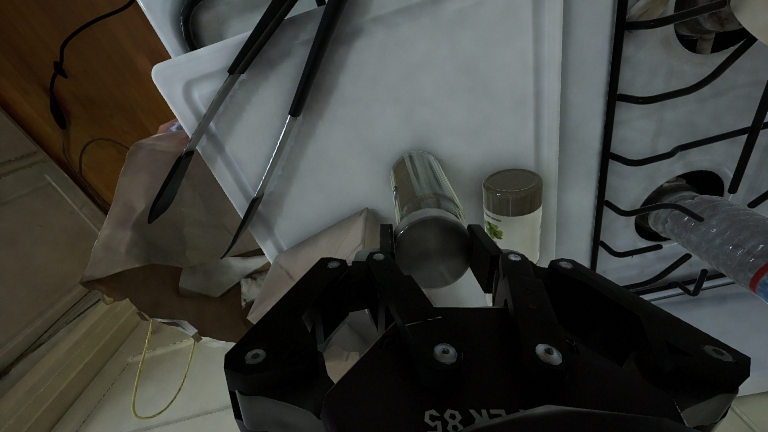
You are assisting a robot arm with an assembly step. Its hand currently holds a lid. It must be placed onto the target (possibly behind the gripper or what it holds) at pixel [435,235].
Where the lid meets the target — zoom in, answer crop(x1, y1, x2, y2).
crop(370, 160, 510, 300)
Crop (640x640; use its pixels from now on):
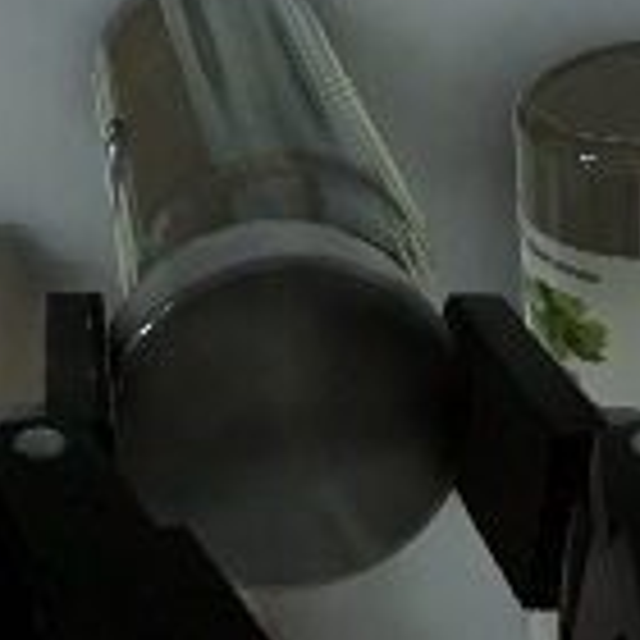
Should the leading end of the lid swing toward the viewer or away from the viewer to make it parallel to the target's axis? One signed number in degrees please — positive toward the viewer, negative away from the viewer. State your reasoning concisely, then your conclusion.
Leading end at (269, 387)
10 mm back along its center line: (283, 421)
If it were straight, that would be at (283, 438)
The difference has a component of 14.5 px toward the viewer
At about 6.43 px/mm, that's 14.5 / 6.43 = 2.3 mm
Its rear end leans asin(2.3 / 10) = 13° that way, so its leading end points away from the viewer
=> 13
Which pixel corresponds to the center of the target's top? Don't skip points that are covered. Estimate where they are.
(297, 344)
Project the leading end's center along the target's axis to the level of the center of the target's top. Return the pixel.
(260, 354)
